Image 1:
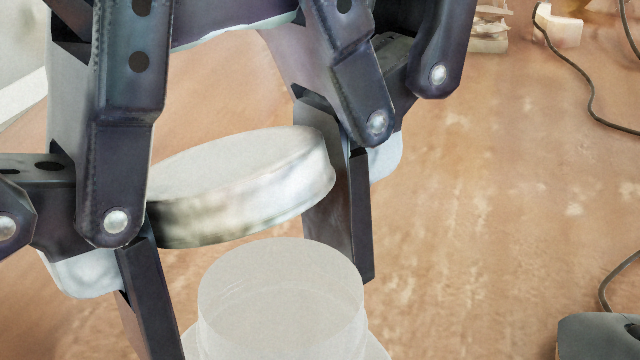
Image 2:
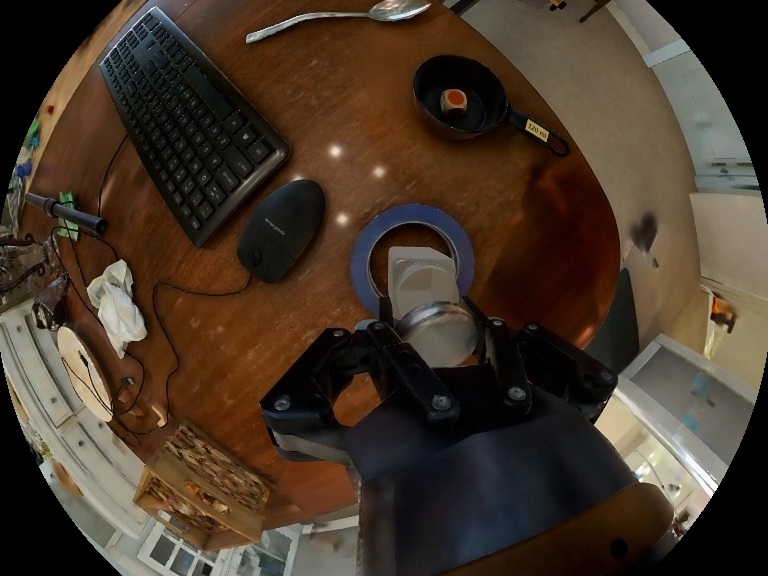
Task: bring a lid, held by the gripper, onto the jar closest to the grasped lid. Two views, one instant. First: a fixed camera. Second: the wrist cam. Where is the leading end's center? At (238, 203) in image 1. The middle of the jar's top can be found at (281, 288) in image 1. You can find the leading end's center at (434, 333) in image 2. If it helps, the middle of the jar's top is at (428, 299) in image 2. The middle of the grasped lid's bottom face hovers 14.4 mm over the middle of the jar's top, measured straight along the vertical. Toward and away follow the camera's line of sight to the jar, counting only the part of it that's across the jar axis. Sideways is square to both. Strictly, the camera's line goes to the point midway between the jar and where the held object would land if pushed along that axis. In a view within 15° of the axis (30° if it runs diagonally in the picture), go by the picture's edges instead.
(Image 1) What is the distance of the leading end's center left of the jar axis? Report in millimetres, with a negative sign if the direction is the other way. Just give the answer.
8.3

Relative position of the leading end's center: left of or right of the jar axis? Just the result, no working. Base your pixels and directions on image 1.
left

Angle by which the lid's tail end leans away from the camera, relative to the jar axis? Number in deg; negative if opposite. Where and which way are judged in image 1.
16

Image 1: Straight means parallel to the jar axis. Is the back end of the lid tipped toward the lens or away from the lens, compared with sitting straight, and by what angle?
Away from the lens, 16°

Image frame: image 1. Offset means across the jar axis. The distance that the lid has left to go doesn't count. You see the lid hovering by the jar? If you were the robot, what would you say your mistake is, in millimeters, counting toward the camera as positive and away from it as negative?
-12.9 mm

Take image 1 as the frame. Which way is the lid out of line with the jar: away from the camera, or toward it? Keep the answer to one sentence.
It is out of line away from the camera.

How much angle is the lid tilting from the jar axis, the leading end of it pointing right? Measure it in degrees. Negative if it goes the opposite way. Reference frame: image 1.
13

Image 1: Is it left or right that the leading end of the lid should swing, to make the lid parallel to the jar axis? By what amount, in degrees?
left, 13°
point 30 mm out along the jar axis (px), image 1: (276, 172)
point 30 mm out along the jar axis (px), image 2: (439, 317)
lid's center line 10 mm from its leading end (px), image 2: (438, 347)
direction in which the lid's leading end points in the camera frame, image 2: [-0.07, -0.56, 0.83]
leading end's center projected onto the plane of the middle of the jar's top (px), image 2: (429, 324)
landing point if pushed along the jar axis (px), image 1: (242, 253)

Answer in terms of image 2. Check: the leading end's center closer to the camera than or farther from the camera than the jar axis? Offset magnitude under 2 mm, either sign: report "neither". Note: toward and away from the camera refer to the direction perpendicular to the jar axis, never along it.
farther
